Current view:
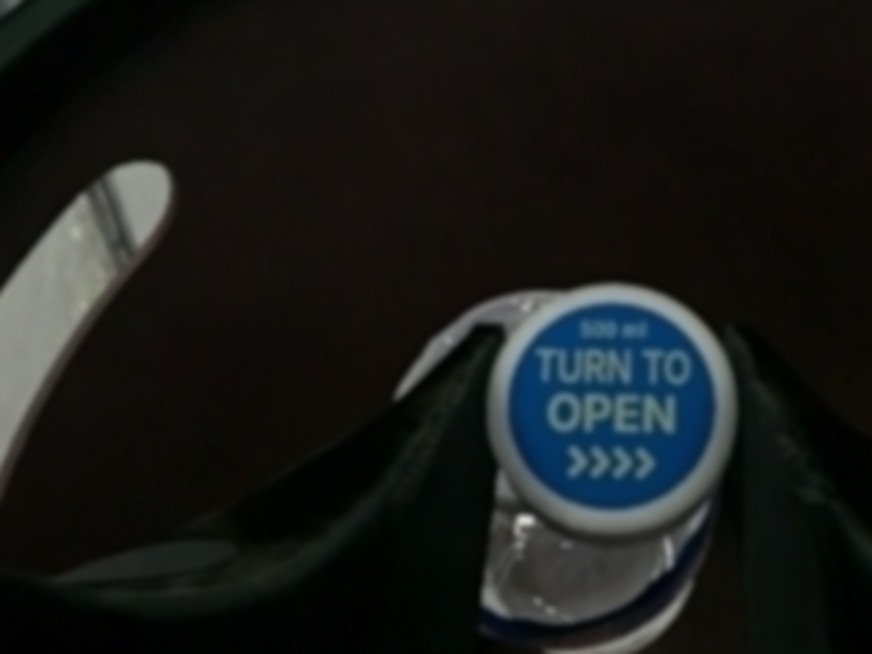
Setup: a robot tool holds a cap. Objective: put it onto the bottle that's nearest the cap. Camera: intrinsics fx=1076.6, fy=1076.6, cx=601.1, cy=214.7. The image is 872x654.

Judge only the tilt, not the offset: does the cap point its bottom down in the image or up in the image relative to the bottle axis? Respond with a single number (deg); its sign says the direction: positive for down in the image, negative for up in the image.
-3
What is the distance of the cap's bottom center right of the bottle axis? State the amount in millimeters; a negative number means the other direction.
+13.3
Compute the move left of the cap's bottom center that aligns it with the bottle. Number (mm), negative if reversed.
+13.3
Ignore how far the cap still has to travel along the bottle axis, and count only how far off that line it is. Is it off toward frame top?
No
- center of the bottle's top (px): (518, 383)
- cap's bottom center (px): (613, 424)
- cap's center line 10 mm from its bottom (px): (612, 410)
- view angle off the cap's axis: 10°
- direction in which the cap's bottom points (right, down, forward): [0.03, 0.36, 0.93]
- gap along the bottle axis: 4.6 mm
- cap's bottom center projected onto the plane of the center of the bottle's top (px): (615, 432)
